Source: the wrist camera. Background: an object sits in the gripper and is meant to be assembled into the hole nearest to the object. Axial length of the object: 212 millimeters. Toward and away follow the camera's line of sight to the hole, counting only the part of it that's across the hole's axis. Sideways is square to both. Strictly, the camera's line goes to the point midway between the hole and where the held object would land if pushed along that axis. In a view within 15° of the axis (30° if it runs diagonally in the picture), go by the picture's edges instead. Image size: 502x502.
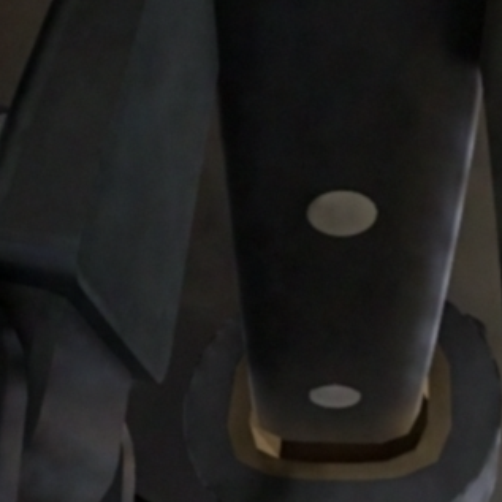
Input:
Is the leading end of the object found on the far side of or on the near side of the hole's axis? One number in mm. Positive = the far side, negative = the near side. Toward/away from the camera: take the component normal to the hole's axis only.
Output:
0.2
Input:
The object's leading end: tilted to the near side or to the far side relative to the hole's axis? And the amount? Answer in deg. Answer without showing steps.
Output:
near side, 3°
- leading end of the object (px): [336, 390]
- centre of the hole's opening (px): [338, 400]
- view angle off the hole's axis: 22°
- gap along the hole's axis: 4.2 mm
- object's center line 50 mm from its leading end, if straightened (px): [270, 237]
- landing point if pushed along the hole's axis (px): [340, 398]
